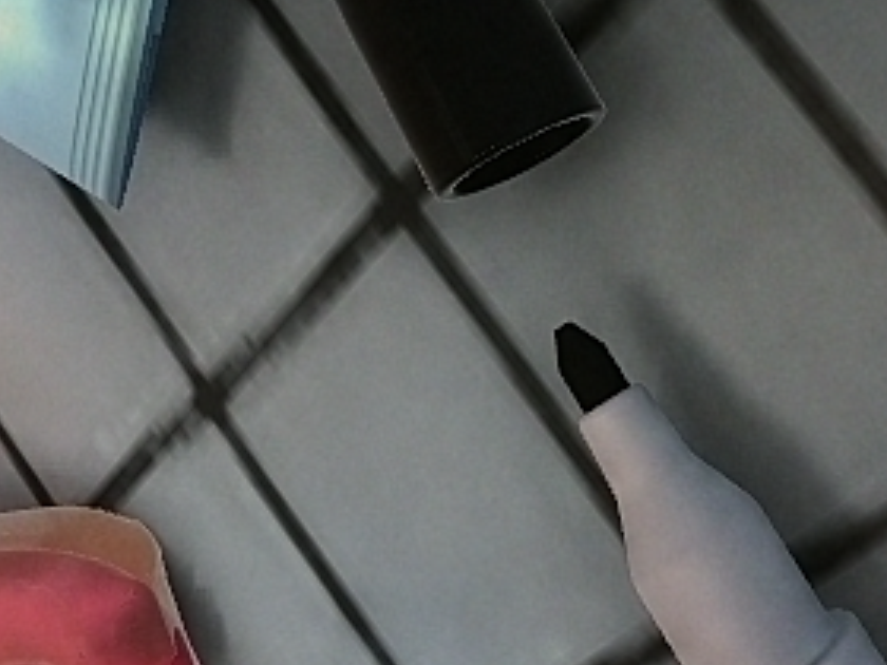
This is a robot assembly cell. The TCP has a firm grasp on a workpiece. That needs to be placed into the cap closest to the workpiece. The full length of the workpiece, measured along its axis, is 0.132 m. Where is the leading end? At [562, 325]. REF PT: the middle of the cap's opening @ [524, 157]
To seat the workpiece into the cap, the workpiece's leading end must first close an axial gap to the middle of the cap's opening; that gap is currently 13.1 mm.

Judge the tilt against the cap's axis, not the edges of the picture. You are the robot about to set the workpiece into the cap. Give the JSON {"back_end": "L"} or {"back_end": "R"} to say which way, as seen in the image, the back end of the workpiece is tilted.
{"back_end": "R"}

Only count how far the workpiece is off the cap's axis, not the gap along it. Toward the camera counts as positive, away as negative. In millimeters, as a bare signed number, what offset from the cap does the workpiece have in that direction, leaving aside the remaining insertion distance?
-2.6

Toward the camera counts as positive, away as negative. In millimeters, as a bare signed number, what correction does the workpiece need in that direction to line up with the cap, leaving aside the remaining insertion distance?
2.6

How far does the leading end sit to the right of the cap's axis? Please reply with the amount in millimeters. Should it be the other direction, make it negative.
-3.8

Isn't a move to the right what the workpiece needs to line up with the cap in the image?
Yes

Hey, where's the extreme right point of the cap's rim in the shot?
[591, 121]

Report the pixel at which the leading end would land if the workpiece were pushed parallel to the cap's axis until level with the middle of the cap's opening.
[483, 184]
